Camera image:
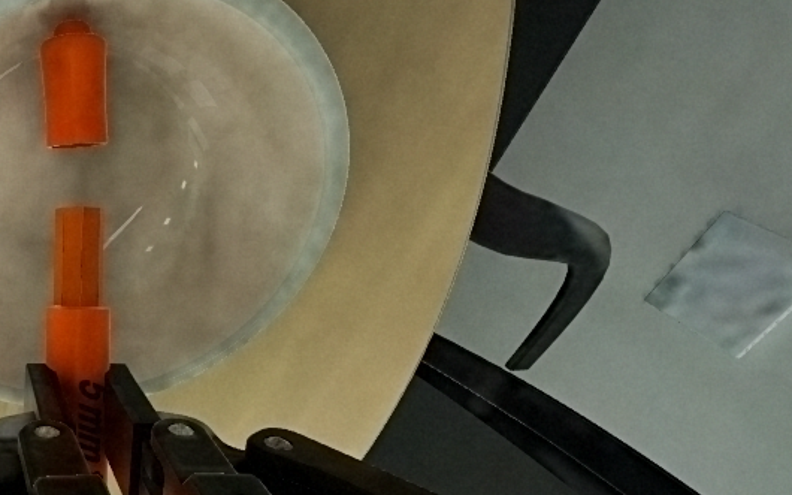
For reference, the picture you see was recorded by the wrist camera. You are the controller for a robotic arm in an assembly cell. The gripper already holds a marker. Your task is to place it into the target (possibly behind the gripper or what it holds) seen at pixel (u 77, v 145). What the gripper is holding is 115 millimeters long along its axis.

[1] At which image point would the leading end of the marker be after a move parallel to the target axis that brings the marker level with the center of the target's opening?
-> [76, 143]
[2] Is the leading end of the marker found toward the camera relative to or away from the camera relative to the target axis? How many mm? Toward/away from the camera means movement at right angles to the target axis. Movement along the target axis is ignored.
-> Hard to tell from this view: somewhere between 25 mm toward and 1 mm away. A closer look or another angle would help.
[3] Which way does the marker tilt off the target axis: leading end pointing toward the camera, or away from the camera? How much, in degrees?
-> Away, 8°
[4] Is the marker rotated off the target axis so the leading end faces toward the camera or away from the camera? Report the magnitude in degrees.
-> Away, 8°
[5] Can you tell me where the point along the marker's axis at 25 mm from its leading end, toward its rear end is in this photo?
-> [78, 300]
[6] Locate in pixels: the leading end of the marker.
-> [79, 209]
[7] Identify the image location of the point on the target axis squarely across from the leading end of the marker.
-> [79, 207]
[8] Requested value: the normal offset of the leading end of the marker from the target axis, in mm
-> 10 mm
